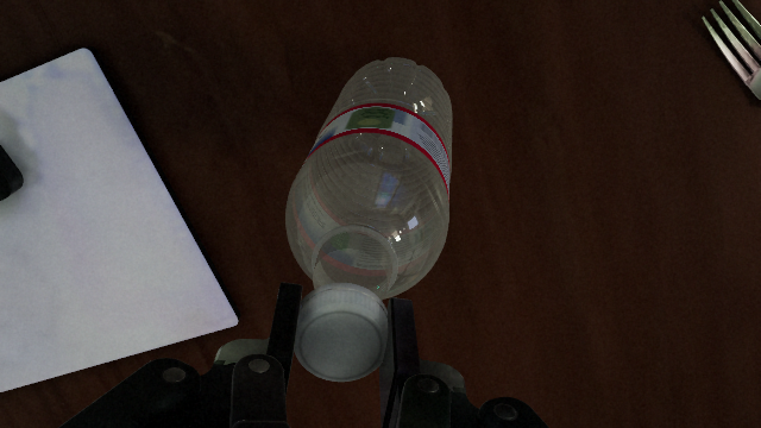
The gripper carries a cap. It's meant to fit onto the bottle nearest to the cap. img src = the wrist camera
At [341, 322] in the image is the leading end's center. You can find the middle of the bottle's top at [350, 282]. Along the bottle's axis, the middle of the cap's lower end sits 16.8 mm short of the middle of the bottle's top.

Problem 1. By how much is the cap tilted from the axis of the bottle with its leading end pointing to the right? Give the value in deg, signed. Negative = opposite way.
-7
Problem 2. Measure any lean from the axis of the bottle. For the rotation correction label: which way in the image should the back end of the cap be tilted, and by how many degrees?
Left, 7°
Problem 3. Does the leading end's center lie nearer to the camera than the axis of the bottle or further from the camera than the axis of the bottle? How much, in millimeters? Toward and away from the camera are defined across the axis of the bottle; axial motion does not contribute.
Further, 4.1 mm
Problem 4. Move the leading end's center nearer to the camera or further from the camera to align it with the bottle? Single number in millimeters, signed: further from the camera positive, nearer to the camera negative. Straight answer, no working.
-4.1
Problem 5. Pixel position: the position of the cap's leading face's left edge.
[294, 313]
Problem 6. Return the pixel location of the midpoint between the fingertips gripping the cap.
[341, 317]
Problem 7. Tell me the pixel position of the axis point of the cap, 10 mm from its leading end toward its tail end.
[341, 342]
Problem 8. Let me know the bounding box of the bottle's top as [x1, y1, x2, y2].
[312, 248, 388, 314]
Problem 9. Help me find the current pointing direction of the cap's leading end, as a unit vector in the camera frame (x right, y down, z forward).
[-0.03, -0.43, 0.90]
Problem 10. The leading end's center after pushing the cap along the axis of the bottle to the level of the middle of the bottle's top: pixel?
[349, 293]
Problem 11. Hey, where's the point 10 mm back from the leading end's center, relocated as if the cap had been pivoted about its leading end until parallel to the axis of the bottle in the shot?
[336, 342]
